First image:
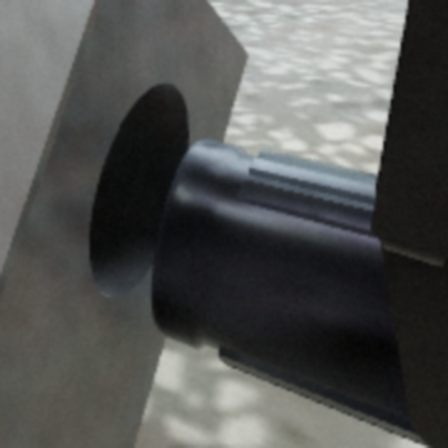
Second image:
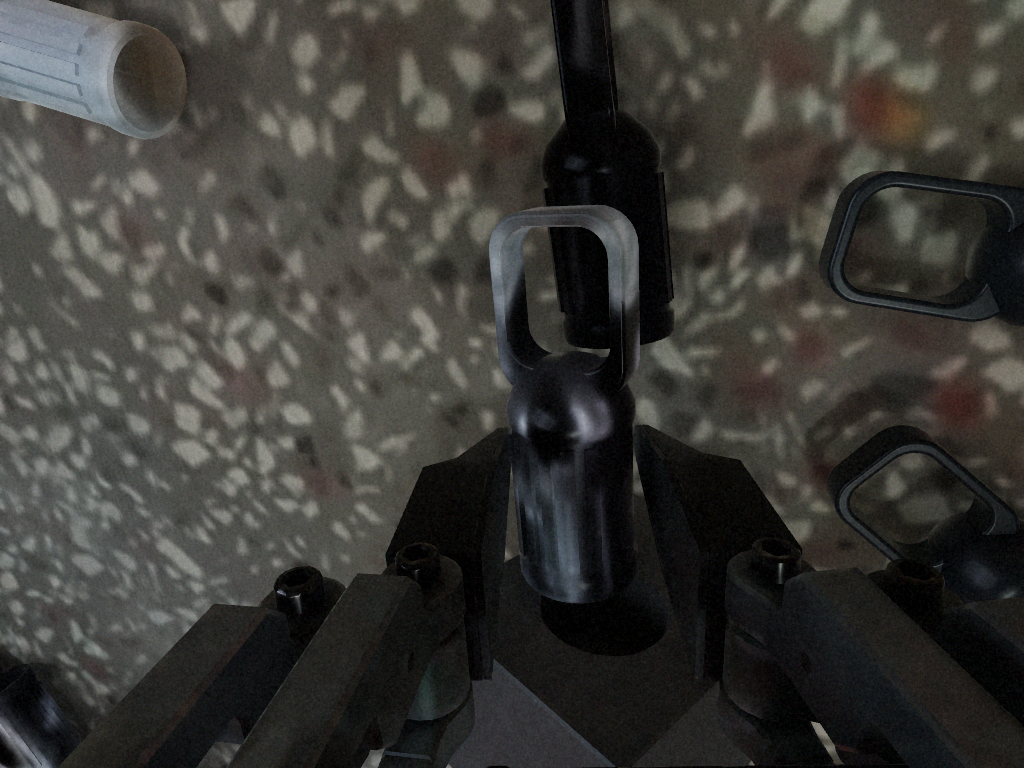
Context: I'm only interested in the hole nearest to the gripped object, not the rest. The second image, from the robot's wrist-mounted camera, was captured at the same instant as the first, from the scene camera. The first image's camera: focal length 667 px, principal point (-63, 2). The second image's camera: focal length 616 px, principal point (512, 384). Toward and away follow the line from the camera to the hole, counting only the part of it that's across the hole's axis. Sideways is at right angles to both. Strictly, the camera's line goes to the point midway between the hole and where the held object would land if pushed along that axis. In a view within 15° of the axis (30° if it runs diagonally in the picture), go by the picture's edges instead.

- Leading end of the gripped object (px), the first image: (185, 234)
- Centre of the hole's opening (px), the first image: (144, 189)
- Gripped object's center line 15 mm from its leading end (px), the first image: (306, 272)
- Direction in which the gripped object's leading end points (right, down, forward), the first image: [-0.79, -0.11, 0.60]
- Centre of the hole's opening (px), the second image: (603, 606)
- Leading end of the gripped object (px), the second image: (578, 564)
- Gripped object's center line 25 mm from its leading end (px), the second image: (574, 471)
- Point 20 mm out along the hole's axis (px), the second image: (610, 529)
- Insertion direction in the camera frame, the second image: [-0.02, 0.94, 0.35]
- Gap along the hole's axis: 0.0033 m
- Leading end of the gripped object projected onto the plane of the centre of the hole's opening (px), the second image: (578, 576)
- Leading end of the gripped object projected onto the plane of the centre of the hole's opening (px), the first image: (163, 225)

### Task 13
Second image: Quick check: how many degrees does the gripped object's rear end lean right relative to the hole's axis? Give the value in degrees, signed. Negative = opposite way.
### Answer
-5

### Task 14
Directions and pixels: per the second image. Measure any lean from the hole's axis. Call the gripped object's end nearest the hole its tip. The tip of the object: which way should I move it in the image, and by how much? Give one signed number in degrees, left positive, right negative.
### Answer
5°

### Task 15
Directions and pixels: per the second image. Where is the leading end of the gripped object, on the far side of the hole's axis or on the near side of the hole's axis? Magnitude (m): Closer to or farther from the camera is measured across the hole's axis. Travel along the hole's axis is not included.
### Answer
0.0096 m to the far side

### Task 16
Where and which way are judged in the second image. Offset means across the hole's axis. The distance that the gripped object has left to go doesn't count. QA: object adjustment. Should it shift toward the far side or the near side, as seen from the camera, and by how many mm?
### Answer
Near side, 9.6 mm

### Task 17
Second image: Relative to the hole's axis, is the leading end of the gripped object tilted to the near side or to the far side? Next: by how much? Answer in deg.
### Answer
1 degree to the far side

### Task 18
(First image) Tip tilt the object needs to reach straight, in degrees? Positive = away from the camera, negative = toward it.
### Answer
+4°

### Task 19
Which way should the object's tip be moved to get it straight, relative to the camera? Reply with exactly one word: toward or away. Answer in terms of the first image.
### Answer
away

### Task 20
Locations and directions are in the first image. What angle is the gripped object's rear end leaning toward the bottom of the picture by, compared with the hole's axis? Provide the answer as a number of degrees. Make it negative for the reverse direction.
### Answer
-4

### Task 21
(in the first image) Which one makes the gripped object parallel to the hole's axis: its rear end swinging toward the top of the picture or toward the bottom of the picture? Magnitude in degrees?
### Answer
4 degrees down
